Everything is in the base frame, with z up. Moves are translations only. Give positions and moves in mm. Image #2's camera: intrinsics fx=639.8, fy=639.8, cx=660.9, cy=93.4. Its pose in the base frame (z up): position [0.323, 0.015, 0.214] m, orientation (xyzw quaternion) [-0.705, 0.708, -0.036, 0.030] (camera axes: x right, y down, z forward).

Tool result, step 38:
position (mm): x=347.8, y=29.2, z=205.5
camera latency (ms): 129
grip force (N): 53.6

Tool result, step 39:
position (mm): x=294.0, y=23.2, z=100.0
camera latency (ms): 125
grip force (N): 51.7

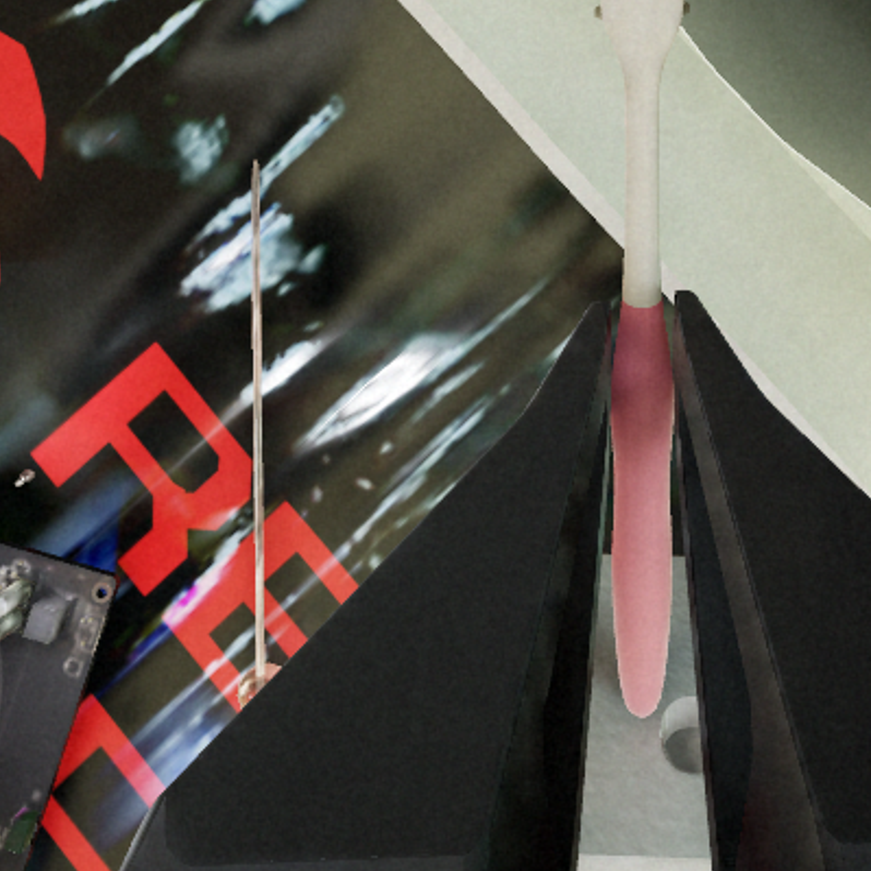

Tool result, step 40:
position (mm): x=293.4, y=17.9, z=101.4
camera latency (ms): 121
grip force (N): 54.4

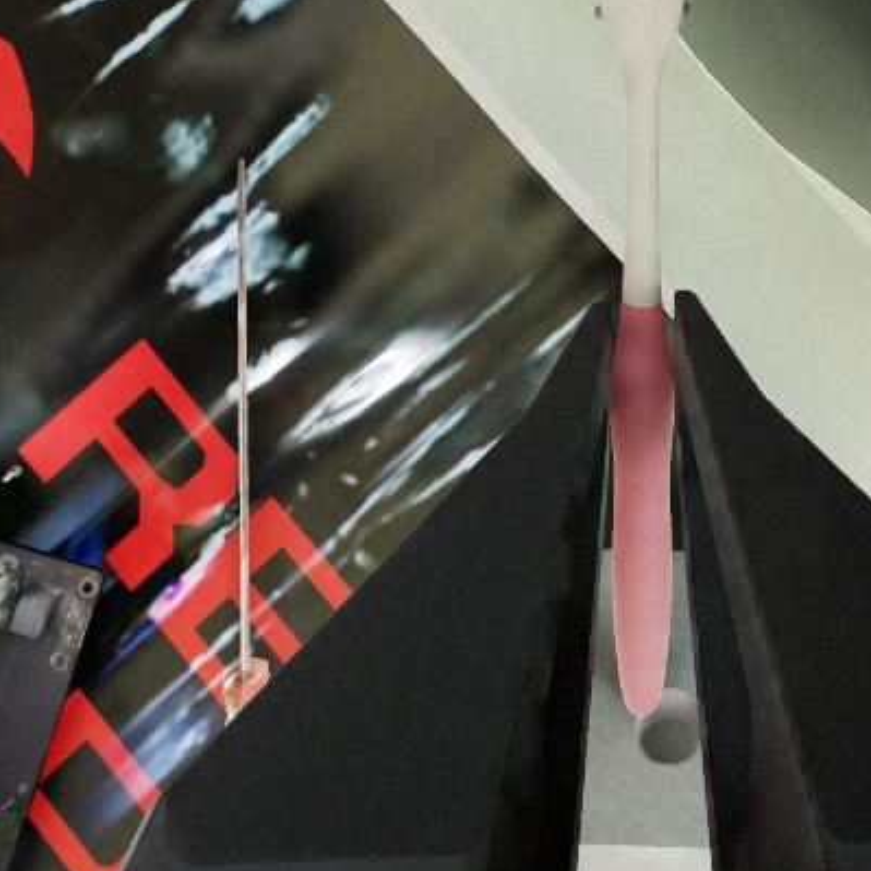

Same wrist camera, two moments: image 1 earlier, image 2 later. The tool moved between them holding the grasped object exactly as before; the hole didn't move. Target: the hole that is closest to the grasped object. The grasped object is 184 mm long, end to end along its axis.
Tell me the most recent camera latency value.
121 ms
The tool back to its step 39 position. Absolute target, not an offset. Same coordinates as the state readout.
x=294.0, y=23.2, z=100.0
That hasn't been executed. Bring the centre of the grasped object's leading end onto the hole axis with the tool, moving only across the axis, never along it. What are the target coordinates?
x=292.8, y=12.0, z=102.7
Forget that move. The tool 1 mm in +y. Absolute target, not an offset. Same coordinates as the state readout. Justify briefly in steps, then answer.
Now at x=293.4, y=17.9, z=101.4
Move by x=0.0, y=1.0, z=0.0
x: 293.4 + 0.0 = 293.4
y: 17.9 + 1.0 = 18.9
z: 101.4 + 0.0 = 101.4
So: x=293.4, y=18.9, z=101.4
